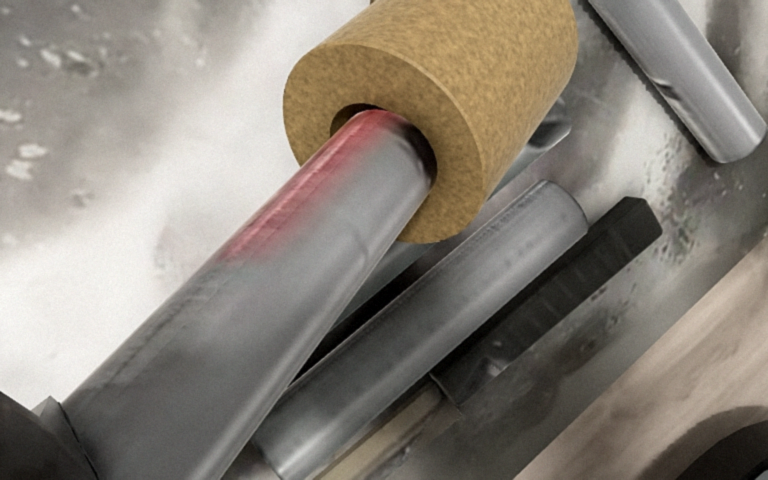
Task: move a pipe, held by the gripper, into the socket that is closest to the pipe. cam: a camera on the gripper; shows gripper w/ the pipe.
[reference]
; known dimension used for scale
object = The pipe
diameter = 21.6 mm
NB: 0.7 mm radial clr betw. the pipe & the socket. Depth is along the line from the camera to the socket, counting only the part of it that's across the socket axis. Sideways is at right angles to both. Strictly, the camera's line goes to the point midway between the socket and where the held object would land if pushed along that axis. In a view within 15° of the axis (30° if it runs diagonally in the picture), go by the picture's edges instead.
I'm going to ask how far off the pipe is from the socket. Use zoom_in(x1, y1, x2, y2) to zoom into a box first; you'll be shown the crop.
zoom_in(110, 50, 540, 480)
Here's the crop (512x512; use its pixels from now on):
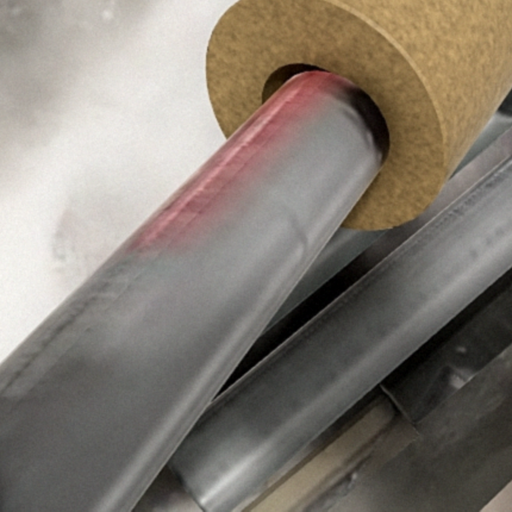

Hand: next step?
Swing the pipe's back end 4° away from the camera, pivoting on its leading end. Shift the pipe 2.3 mm left and 3.2 mm away from the camera. Then guide it straight in.
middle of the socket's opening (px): (317,123)
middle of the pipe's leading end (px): (330,128)
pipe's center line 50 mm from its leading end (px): (154,333)
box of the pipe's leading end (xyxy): [275, 71, 389, 181]
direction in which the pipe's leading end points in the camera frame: [0.45, -0.60, 0.66]
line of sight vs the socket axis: 47°
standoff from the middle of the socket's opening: 1.9 mm
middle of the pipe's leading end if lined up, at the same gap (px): (312,128)
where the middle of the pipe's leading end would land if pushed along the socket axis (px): (336,123)
